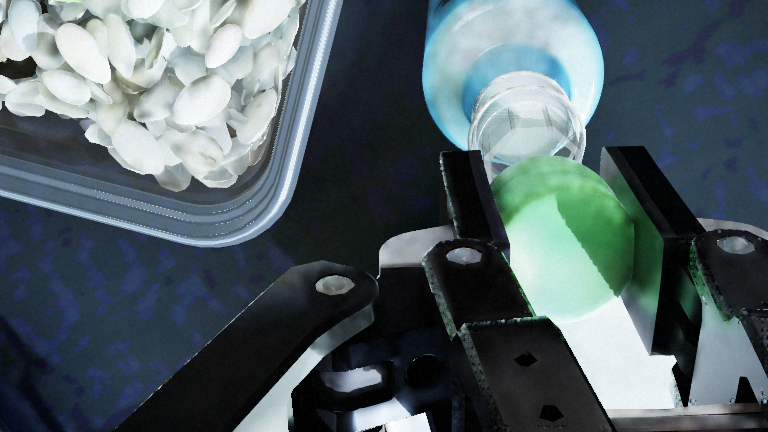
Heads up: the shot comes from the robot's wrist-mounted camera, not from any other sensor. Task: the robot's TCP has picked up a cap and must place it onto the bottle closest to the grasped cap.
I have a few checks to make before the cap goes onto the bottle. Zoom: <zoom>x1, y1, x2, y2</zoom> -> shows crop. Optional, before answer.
<zoom>460, 40, 740, 320</zoom>
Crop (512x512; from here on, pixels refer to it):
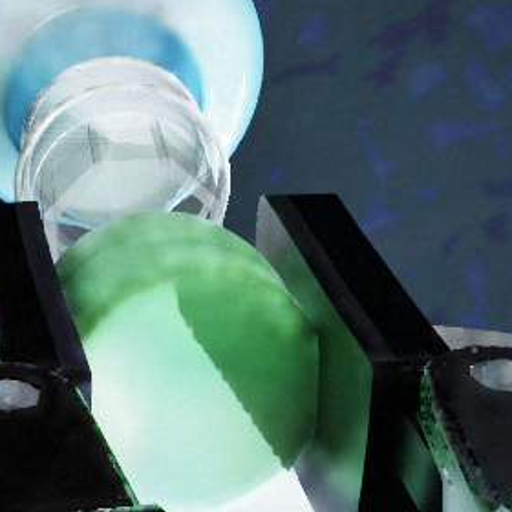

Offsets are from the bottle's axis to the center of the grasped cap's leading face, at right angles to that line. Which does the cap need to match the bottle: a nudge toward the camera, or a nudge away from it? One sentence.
It needs a nudge toward the camera.

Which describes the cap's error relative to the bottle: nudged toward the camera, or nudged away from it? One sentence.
It's nudged away from the camera.

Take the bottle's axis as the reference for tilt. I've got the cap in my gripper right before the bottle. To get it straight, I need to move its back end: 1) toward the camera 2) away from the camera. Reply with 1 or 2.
2

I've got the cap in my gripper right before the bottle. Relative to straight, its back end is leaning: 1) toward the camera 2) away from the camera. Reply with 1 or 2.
1

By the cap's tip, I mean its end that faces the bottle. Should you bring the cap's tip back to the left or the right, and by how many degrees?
The right, 7°

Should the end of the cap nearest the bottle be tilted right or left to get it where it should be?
right

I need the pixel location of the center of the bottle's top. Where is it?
(133, 242)

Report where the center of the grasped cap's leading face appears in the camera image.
(152, 329)

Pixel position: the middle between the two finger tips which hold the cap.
(144, 286)

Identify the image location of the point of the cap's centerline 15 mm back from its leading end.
(183, 383)

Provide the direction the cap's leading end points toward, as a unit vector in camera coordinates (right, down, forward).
[-0.03, -0.33, 0.94]

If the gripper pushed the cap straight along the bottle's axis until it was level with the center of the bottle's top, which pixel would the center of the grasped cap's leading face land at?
(137, 259)

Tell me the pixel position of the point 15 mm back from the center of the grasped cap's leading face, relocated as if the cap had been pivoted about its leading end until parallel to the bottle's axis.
(167, 398)
